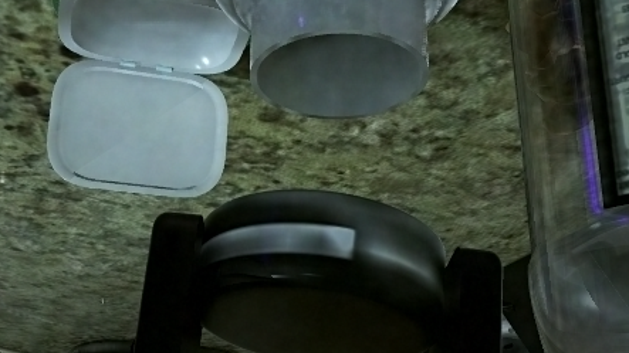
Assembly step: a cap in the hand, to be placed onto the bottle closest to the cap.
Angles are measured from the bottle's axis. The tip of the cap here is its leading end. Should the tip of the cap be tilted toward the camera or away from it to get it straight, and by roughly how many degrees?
Toward the camera, 7°
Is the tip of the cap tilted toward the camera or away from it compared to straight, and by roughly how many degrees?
Away from the camera, 7°
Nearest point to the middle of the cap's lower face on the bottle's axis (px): [341, 245]
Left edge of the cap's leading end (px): [202, 236]
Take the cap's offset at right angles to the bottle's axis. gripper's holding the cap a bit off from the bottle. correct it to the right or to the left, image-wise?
to the right
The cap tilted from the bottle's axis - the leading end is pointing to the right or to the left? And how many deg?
6° right
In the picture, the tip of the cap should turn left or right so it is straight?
left
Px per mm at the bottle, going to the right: 5.7
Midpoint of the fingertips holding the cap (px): [321, 253]
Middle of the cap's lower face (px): [322, 246]
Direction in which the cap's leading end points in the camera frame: [0.12, -0.88, 0.45]
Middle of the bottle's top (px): [338, 78]
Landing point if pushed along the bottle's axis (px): [321, 80]
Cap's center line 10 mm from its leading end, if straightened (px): [322, 306]
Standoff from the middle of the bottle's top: 0.0311 m
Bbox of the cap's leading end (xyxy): [201, 187, 445, 293]
